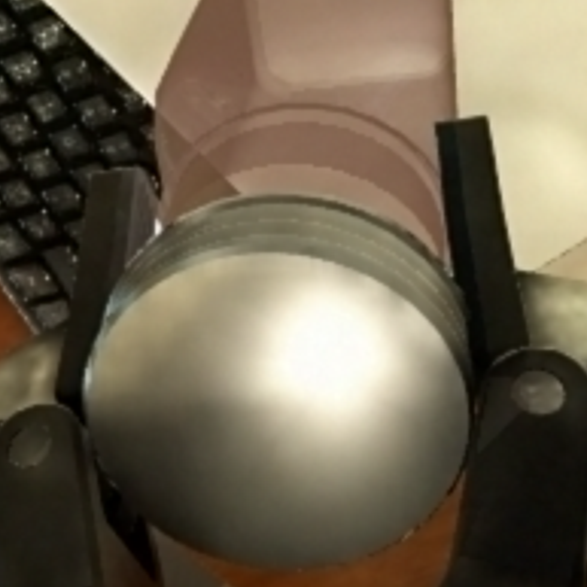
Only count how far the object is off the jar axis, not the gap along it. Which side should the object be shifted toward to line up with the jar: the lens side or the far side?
the lens side
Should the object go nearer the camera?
Yes
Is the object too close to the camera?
No.
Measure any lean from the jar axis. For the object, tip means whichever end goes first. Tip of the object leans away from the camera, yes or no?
Yes
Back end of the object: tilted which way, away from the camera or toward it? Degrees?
Toward the camera, 7°
